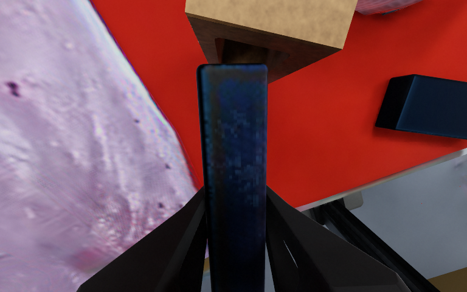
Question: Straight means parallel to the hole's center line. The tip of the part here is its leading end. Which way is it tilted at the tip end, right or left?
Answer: left

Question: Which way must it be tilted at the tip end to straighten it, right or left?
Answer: right

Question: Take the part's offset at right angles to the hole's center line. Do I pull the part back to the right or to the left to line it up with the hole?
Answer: right

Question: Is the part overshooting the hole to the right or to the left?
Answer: left

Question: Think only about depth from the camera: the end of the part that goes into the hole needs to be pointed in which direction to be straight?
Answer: Toward the camera

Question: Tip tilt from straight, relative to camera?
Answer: 2° away from the camera.

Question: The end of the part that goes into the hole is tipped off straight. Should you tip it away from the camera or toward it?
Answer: toward
